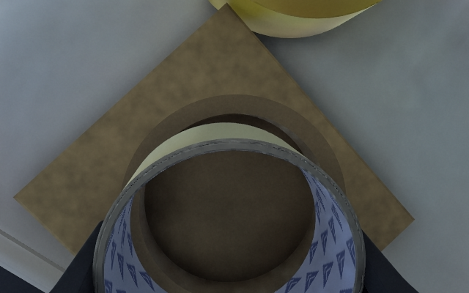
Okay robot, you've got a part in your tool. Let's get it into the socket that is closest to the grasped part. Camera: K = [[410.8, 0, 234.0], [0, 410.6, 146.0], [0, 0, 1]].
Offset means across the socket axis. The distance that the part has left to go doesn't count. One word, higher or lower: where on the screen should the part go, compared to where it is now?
higher

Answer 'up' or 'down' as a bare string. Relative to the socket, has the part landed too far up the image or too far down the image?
down

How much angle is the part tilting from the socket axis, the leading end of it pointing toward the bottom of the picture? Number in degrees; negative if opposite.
-5

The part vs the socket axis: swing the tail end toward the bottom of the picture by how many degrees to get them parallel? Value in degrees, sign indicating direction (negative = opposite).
-5

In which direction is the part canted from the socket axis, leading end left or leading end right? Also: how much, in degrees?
2 degrees right

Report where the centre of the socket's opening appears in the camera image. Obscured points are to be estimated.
(236, 209)

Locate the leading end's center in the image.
(224, 222)

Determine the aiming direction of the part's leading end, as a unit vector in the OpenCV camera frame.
[-0.08, -0.16, 0.98]

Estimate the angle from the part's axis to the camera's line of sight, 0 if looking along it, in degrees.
20

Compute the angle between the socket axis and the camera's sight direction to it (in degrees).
15

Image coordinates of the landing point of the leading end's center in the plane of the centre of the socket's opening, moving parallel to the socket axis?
(221, 212)
